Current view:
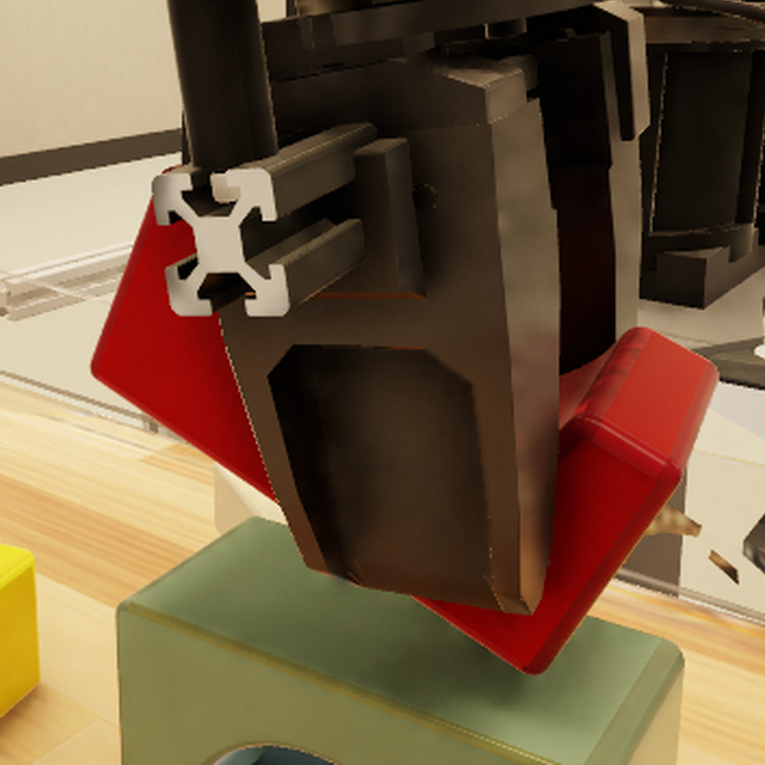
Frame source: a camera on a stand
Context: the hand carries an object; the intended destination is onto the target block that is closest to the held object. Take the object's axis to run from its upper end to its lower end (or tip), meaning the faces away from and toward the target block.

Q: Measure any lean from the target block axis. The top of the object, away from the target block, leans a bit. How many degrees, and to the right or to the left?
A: 22° to the right
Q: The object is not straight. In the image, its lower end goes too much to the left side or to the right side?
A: left
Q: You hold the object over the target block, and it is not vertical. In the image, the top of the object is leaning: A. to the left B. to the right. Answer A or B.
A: B
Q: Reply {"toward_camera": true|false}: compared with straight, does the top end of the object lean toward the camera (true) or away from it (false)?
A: {"toward_camera": true}
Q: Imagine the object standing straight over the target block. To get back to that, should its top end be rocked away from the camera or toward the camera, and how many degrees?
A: Away from the camera, 13 degrees.
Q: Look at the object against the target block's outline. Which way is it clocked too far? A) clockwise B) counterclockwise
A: B
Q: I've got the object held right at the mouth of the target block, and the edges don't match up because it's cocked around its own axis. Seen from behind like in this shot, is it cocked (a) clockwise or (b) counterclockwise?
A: b
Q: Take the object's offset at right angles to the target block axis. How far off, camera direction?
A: 4.7 mm too far from the camera.
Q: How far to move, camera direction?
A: 4.7 mm toward the camera.
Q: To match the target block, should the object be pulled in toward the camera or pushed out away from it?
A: Pulled in
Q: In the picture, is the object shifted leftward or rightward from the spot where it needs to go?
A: It's shifted leftward.
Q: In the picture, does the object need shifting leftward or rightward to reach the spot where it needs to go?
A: It needs shifting rightward.
